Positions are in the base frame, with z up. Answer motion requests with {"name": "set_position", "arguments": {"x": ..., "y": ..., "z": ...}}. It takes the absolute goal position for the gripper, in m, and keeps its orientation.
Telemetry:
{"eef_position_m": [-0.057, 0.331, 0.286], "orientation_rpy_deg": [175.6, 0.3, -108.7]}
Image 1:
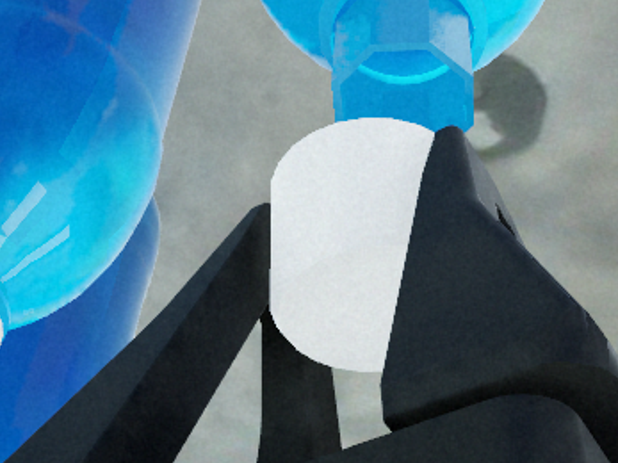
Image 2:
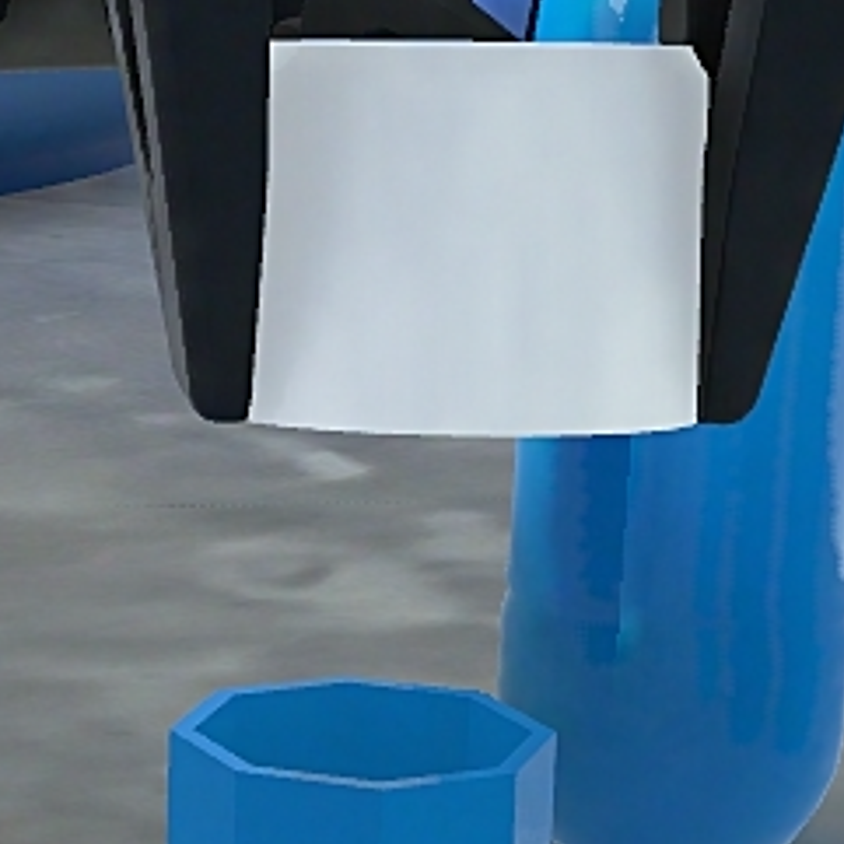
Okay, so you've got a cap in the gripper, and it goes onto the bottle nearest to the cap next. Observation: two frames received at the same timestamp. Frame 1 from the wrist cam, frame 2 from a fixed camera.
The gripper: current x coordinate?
-0.057 m
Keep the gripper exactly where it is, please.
{"name": "set_position", "arguments": {"x": -0.057, "y": 0.331, "z": 0.286}}
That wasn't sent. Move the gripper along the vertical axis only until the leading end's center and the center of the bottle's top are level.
{"name": "set_position", "arguments": {"x": -0.057, "y": 0.331, "z": 0.264}}
